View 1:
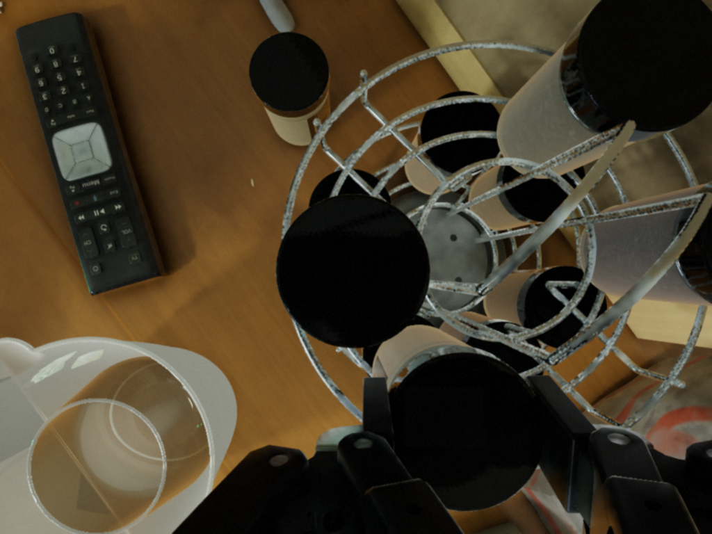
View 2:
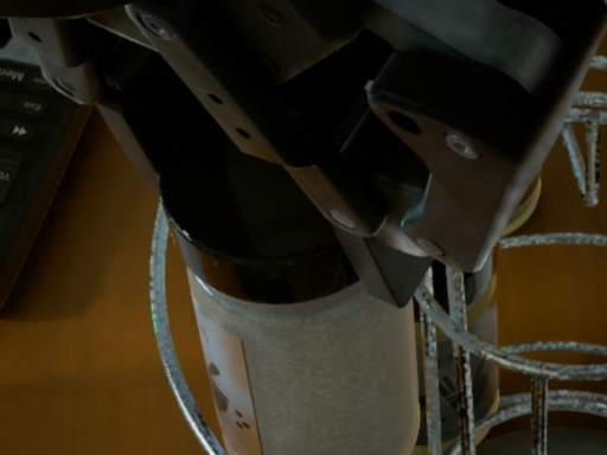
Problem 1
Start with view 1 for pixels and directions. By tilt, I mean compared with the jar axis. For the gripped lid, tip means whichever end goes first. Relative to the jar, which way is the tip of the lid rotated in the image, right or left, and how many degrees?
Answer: Right, 3 degrees

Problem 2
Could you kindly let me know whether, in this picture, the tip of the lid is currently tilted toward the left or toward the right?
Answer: The tip is tilted toward the right.

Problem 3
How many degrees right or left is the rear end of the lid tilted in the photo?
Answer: 3° left.
